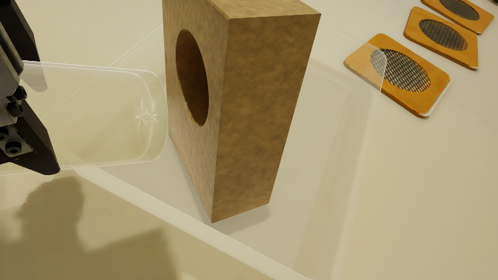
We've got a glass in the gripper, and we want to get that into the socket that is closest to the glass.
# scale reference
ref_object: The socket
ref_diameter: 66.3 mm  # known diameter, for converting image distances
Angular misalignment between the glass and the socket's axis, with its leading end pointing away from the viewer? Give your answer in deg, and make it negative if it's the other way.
10
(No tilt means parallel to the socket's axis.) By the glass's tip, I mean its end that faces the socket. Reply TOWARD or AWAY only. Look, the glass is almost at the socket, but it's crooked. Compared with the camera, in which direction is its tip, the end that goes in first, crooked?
AWAY
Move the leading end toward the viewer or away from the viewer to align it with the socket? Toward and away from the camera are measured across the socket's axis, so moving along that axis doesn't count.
toward
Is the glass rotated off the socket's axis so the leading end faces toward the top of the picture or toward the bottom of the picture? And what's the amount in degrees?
down, 10 degrees
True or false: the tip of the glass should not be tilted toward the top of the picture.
False
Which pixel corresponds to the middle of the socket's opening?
[190, 79]
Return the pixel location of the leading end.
[152, 116]
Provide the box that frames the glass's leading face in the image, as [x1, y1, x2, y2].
[139, 73, 169, 158]
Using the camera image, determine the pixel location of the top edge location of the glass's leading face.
[151, 73]
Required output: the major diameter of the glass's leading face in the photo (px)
86 px
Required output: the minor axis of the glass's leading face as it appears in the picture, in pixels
30 px
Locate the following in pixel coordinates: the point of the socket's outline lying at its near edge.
[206, 74]
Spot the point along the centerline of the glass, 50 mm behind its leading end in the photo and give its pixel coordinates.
[71, 117]
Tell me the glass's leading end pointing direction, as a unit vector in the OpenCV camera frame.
[0.80, -0.05, 0.60]
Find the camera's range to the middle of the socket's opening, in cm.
22.3 cm
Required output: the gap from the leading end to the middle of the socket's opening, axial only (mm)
28 mm
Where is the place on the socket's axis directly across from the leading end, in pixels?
[149, 85]
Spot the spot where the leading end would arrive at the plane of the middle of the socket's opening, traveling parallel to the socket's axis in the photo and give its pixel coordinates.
[191, 109]
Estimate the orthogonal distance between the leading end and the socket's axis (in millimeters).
24 mm
